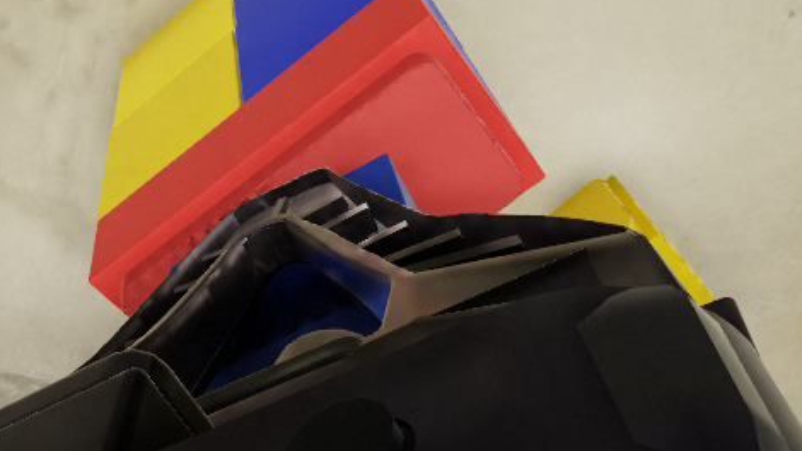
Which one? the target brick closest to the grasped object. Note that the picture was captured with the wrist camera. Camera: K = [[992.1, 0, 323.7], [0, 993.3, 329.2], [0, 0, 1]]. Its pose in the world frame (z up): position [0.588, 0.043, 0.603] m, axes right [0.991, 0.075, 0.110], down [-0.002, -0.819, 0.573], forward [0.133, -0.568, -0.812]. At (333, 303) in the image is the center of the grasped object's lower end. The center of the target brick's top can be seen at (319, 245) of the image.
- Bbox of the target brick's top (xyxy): [109, 52, 532, 402]
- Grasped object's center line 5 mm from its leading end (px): (337, 323)
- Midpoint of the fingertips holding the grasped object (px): (357, 308)
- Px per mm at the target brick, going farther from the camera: 5.8
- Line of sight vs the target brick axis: 31°
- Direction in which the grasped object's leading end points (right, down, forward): [-0.09, -0.54, 0.84]
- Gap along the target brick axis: 1.6 cm
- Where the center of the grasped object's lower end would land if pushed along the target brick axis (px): (321, 245)
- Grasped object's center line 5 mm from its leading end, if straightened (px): (337, 324)
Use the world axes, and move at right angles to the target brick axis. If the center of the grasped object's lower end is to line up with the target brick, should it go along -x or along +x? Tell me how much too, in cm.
0.0 cm
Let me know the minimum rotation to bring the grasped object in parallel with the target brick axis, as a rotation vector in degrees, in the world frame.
[3, 1, 0]
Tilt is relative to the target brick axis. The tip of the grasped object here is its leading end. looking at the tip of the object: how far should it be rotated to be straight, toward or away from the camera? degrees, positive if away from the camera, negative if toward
-3°
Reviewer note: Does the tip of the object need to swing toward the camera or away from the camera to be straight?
The tip needs to swing 3° toward the camera.
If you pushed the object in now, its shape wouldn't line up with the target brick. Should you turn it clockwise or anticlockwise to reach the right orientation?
Turn it anticlockwise.
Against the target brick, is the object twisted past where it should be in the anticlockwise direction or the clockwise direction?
clockwise
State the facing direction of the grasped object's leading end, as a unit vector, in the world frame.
[0.03, -0.04, -1.00]
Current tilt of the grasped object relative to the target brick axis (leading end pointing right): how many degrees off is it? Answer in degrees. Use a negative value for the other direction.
1
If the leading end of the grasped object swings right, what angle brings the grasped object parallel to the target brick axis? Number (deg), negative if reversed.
-1
